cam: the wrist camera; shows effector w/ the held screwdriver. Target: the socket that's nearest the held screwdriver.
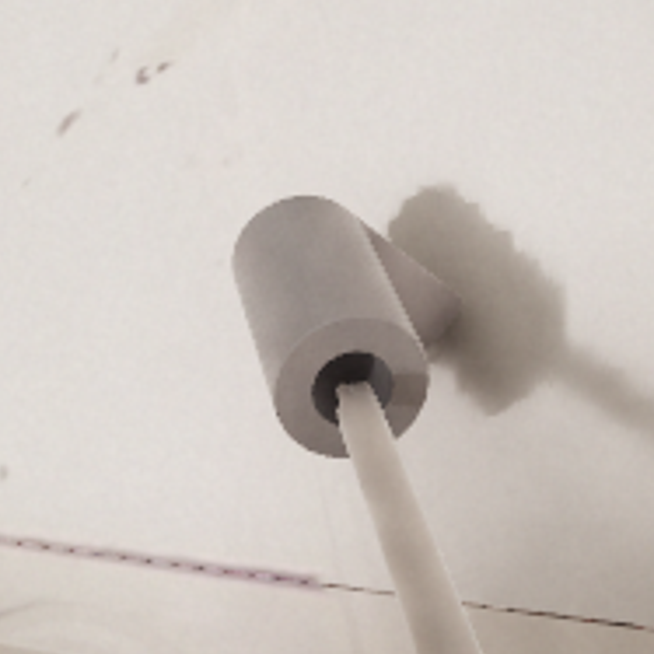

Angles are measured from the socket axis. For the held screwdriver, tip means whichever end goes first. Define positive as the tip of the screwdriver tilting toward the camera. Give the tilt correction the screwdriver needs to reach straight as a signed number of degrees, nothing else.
10
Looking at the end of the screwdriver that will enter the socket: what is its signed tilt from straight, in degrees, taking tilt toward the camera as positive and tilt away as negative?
-10°
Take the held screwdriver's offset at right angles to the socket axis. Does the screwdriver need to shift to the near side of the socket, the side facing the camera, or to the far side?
far
